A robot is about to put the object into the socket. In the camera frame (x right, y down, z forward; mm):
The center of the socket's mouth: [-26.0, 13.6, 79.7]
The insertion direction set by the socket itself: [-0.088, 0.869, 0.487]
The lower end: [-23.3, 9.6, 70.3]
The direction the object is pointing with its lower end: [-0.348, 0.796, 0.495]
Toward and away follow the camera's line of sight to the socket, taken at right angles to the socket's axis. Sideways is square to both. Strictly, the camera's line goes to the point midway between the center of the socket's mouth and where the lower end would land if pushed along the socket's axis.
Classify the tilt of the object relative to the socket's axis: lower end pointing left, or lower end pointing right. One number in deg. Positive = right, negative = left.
-14

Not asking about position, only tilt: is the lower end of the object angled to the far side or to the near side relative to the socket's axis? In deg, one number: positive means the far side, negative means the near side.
7

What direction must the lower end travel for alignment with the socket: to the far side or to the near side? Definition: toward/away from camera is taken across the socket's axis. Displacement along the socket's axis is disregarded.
Far side
